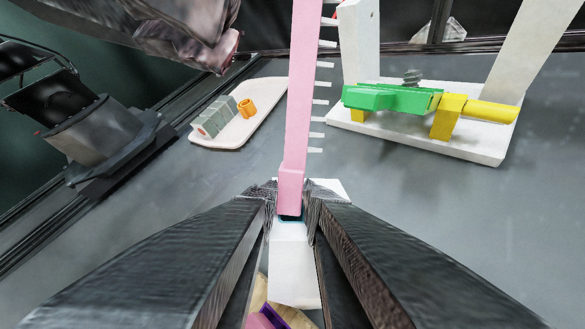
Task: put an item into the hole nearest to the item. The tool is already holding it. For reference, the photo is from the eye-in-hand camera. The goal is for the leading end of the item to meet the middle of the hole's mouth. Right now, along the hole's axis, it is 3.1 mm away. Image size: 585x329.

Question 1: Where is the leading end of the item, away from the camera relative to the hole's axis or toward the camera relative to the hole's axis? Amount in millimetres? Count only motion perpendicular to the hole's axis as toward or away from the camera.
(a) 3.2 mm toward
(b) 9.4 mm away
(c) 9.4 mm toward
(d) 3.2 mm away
a
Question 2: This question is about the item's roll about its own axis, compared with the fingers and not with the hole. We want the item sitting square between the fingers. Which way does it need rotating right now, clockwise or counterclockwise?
It needs rotating counterclockwise, by 5.1°.
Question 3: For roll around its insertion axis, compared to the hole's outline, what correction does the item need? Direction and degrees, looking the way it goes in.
Counterclockwise 9.0°
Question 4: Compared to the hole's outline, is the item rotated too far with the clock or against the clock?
with
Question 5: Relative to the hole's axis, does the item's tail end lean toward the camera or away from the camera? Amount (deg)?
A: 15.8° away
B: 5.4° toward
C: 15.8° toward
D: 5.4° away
D
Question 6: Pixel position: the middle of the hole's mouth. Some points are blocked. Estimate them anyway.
(294, 209)
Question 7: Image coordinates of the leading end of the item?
(289, 208)
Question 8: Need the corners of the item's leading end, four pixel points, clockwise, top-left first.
(279, 200), (301, 202), (300, 217), (275, 215)
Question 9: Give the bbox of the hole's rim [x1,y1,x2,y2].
[280, 199, 311, 221]
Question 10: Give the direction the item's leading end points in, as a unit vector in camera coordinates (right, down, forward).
[-0.07, 0.93, 0.35]
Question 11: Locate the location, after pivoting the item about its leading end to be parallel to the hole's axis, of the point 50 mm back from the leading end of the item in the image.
(297, 110)
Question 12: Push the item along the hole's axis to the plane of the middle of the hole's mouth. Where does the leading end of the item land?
(288, 213)
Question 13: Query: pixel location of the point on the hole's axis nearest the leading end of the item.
(295, 205)
